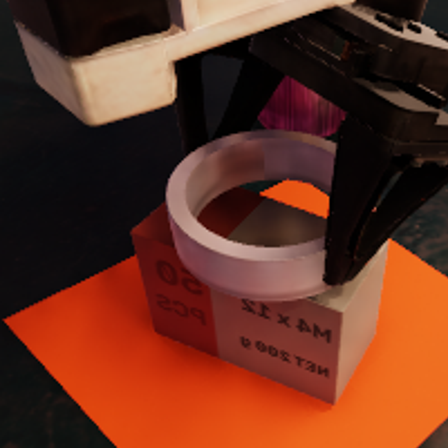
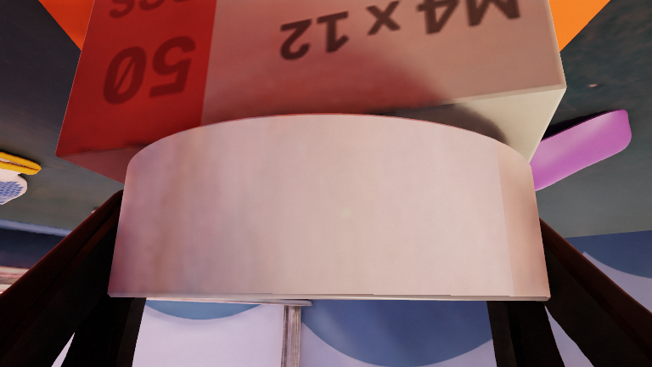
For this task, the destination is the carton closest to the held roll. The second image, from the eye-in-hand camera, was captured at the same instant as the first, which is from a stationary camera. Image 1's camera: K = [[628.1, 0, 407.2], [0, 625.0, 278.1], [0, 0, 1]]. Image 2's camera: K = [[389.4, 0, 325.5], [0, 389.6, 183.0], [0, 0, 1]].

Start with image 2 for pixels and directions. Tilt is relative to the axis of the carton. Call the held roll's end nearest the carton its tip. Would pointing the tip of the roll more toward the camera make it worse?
Yes
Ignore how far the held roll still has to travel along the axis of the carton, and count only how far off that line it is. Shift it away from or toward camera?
Away
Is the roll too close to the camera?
Yes.
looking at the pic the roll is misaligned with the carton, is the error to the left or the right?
to the right
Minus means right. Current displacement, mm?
-5.7 mm
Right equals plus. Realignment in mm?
-5.7 mm
